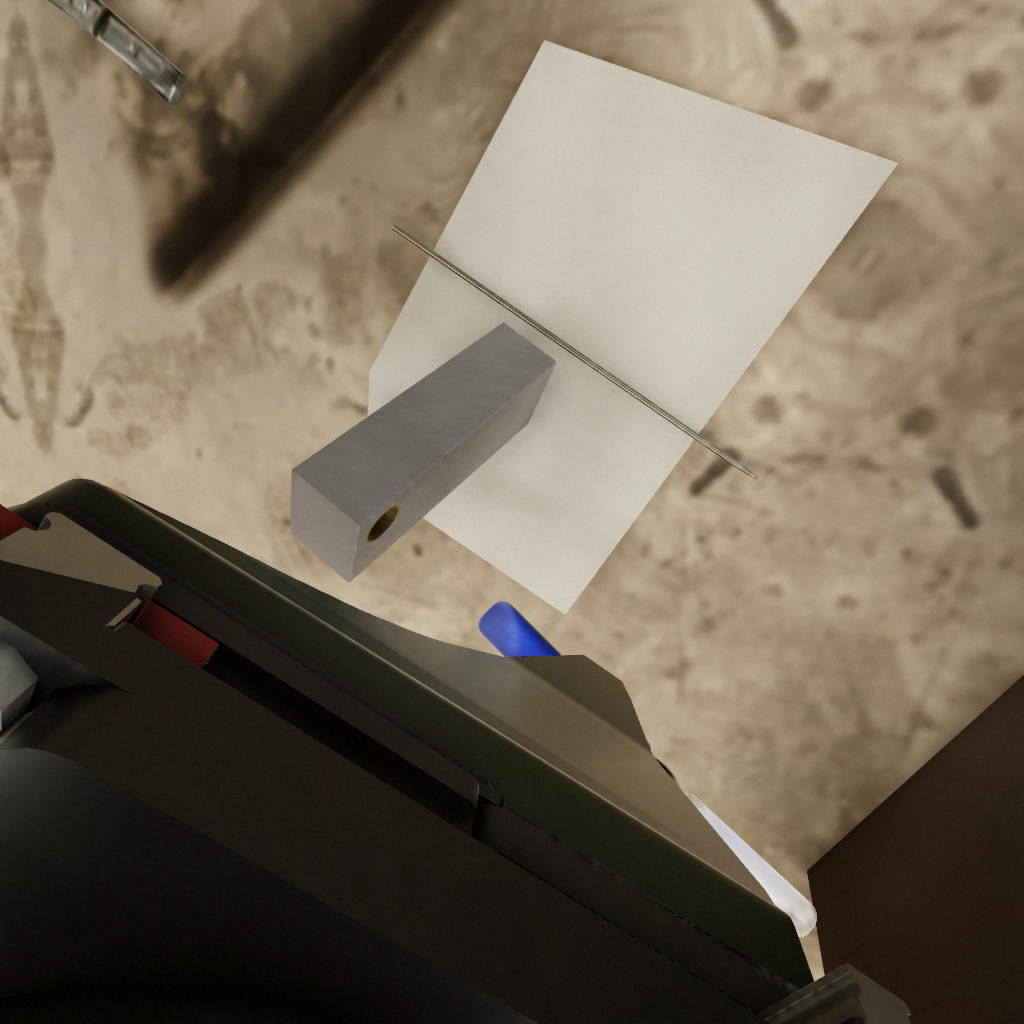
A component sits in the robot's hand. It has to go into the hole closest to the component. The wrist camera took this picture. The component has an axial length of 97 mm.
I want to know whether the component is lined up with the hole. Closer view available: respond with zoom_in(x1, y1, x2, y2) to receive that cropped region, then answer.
zoom_in(300, 450, 540, 690)
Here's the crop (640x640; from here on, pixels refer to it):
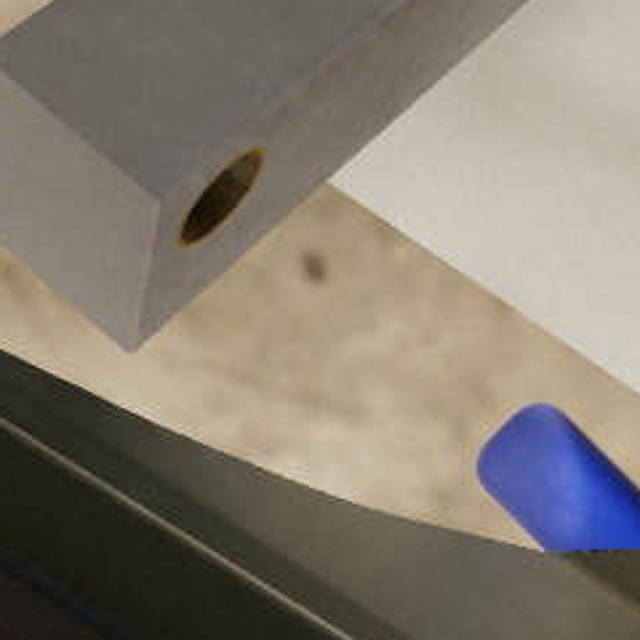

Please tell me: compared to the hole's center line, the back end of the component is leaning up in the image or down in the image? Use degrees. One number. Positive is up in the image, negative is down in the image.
-4.3

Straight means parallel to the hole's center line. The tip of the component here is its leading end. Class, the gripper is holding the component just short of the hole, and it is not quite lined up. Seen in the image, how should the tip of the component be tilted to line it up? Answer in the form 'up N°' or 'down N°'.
down 4.3°

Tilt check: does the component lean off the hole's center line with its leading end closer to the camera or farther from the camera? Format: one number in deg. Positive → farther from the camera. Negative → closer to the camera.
0.0

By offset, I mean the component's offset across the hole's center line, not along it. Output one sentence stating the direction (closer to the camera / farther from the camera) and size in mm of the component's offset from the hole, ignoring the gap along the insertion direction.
The component is 2.7 mm closer to the camera.

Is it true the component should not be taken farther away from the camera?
No
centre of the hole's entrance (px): [221, 198]
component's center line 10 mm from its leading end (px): [580, 505]
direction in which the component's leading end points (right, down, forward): [-0.73, -0.67, 0.16]
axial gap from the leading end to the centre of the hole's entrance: 0.0345 m
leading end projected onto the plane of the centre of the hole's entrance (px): [215, 192]
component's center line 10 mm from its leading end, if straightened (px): [585, 499]
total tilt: 4.3°
